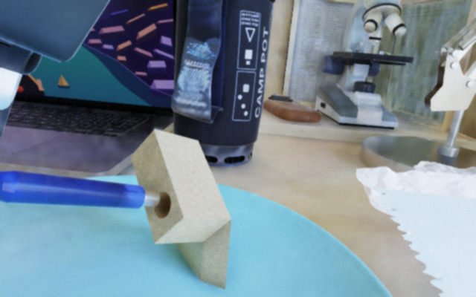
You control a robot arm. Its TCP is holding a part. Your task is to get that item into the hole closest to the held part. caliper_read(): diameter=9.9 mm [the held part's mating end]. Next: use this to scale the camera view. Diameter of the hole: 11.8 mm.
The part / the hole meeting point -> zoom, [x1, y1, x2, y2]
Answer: [80, 130, 190, 240]
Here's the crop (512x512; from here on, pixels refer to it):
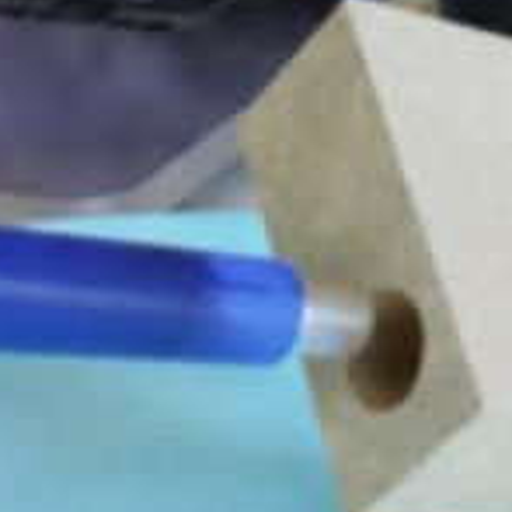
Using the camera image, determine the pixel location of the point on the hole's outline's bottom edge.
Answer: (376,413)
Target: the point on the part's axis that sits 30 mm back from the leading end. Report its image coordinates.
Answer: (41,296)
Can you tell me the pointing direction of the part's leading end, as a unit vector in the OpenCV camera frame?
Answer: [0.64, 0.18, 0.75]
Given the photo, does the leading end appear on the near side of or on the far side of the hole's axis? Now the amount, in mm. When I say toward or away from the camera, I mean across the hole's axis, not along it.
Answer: far side, 1.8 mm
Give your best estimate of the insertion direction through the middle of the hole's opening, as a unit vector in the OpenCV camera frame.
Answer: [0.64, 0.18, 0.75]
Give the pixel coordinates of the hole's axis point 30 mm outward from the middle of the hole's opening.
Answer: (73,330)
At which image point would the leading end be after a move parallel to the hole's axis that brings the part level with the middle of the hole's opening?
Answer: (374,322)
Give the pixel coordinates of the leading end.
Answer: (357,320)
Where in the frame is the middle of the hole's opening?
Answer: (383,349)
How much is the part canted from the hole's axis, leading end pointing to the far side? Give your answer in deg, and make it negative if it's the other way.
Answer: 0
